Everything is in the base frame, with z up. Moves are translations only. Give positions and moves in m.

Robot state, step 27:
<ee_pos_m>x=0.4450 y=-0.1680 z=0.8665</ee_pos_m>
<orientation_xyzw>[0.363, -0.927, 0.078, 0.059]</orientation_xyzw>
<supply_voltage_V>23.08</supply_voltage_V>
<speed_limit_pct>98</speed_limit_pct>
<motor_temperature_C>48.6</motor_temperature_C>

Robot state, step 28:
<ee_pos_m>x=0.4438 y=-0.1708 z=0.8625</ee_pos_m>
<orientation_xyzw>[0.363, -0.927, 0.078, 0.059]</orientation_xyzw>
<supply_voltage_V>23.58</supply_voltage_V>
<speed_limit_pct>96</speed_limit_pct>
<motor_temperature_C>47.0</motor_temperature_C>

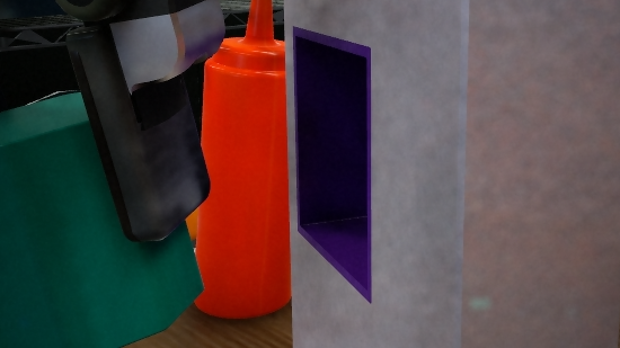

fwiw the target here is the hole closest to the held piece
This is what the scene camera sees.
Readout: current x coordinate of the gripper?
0.4438 m
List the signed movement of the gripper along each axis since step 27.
x=-0.0012 y=-0.0028 z=-0.0040
